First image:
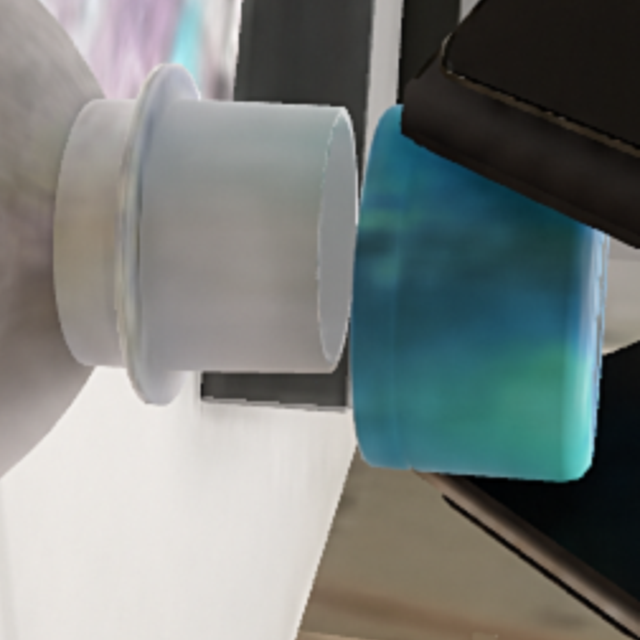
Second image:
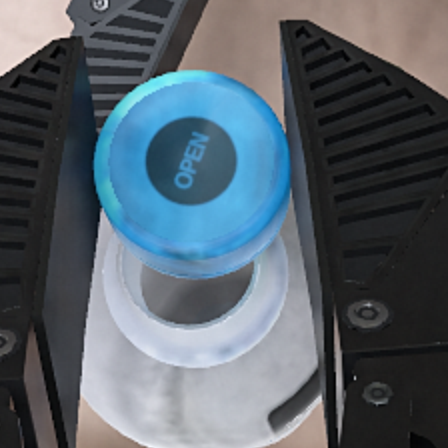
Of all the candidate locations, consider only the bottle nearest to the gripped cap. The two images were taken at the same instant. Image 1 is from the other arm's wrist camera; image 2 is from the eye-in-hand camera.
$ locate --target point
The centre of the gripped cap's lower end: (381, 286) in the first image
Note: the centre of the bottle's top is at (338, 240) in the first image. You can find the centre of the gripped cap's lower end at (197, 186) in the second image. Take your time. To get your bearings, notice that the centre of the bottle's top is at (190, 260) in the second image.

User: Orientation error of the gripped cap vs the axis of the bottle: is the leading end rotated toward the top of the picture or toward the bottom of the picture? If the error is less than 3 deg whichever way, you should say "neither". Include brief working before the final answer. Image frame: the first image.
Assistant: Leading end at (381, 286)
10 mm back along its center line: (507, 292)
If it were straight, that would be at (507, 291)
The difference has a component of 0.8 px toward the bottom of the picture
At about 12.04 px/mm, that's 0.8 / 12.04 = 0.1 mm
Its rear end leans asin(0.1 / 10) = 1° that way, so its leading end points toward the top of the picture
So: neither
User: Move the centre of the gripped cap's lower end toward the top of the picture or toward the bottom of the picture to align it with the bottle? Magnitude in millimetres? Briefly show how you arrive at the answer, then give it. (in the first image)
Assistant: Leading end at (381, 286), bottle at (338, 240)
Gap along the axis ≈ 5.3 mm
Pushed straight on, it lands at (317, 283)
Its miss has a component of 44.0 px toward the bottom of the picture
Scale that way ≈ 11.06 px/mm
Offset = 44.0 / 11.06 = 4.0 mm
So: Up, 4.0 mm
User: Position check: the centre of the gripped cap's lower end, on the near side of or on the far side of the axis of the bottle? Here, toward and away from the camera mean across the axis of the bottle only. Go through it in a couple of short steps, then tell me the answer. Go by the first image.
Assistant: Leading end at (381, 286), bottle at (338, 240)
Gap along the axis ≈ 5.3 mm
Pushed straight on, it lands at (317, 283)
Its miss has a component of 18.7 px to the near side
Scale that way ≈ 1.72 px/mm
Offset = 18.7 / 1.72 = 10.9 mm
So: Near side
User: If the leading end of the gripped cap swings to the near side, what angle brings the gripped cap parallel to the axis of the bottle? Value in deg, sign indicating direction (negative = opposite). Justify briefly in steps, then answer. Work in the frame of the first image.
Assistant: If it were straight, the gripped cap would be seen about 83° from end-on
It's seen about 82° from end-on
Its rear end leans 83 - 82 = 1° to the near side, so its leading end points to the far side
So: +1
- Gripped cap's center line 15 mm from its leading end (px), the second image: (192, 163)
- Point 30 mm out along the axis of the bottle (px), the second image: (176, 229)
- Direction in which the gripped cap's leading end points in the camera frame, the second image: [0.01, 0.27, 0.96]
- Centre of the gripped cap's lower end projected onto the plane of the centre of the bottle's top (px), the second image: (199, 193)
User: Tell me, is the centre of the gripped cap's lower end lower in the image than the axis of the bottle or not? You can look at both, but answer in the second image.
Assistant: No
